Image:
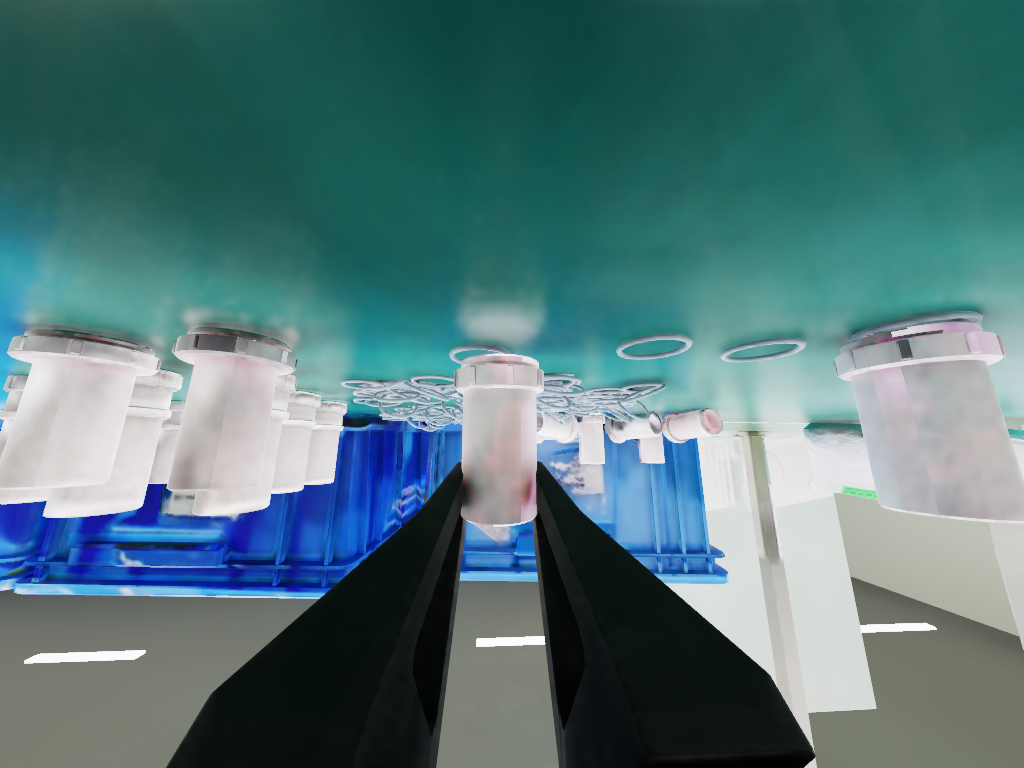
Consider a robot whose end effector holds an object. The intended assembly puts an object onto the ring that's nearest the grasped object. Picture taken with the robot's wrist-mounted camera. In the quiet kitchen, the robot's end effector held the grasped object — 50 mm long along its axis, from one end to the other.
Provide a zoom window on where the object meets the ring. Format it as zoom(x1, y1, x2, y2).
zoom(380, 330, 670, 620)
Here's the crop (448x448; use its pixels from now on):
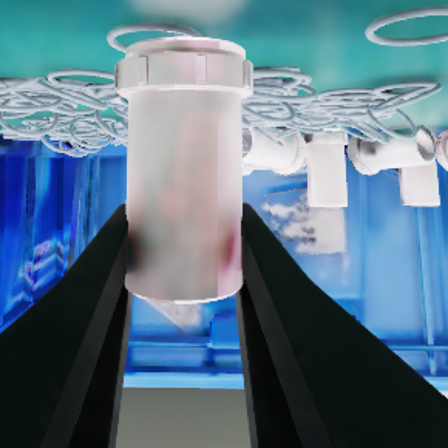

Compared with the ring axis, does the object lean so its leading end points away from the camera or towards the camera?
Towards

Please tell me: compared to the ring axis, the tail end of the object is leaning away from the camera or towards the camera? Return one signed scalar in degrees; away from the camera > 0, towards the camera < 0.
4

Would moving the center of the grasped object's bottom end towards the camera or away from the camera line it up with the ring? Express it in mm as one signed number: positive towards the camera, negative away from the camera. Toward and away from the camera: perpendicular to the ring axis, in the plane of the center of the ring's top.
-12
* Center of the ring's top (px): (155, 44)
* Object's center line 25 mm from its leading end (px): (184, 162)
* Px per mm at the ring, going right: 4.0
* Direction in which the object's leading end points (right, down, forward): [0.00, -0.99, 0.13]
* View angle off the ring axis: 74°
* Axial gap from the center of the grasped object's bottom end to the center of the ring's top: 5 mm
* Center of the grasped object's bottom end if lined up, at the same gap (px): (155, 61)
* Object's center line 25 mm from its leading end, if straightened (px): (184, 162)
